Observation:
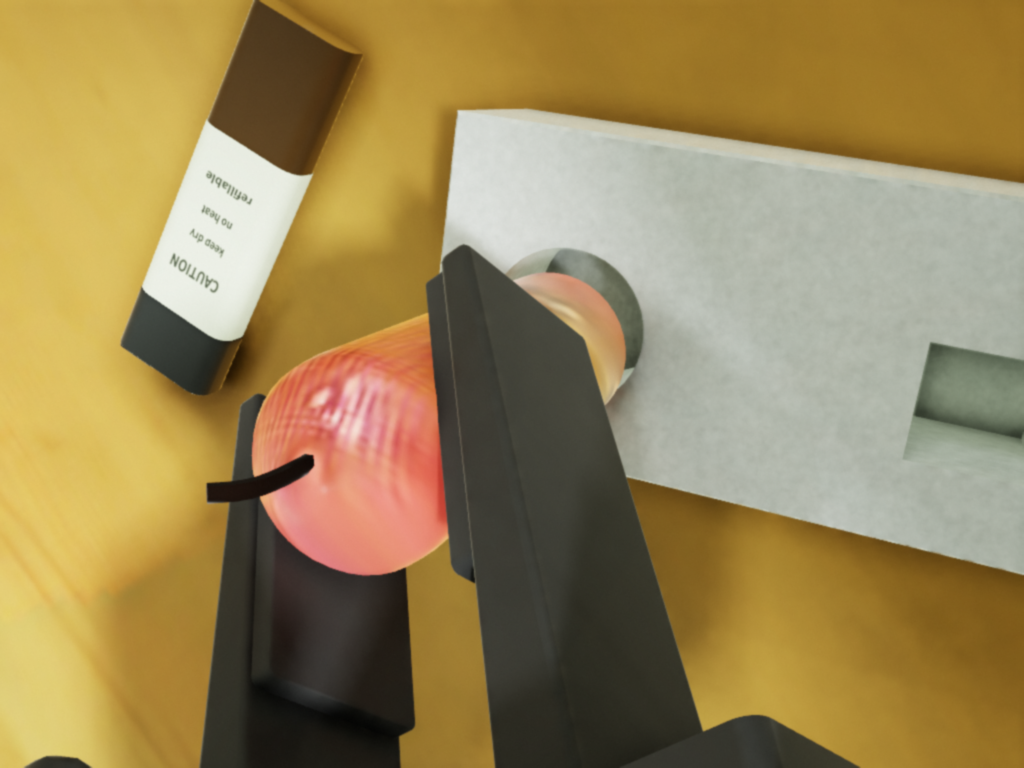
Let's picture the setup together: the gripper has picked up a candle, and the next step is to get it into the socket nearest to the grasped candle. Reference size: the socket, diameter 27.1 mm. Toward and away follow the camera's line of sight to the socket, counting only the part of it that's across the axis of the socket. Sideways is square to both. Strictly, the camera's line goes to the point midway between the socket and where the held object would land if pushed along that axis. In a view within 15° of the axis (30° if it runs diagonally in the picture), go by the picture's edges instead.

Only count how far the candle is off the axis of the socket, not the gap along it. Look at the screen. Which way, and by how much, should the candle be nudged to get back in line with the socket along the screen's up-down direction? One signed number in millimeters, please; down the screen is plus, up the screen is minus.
-1.9 mm
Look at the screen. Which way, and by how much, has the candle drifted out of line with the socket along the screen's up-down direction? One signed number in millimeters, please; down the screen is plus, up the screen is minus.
+1.9 mm
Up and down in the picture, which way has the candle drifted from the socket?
Down
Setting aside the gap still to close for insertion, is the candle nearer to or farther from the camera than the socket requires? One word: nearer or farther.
farther
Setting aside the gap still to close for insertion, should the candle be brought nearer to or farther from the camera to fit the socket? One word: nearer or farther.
nearer
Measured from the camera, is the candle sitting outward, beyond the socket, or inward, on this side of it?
Outward
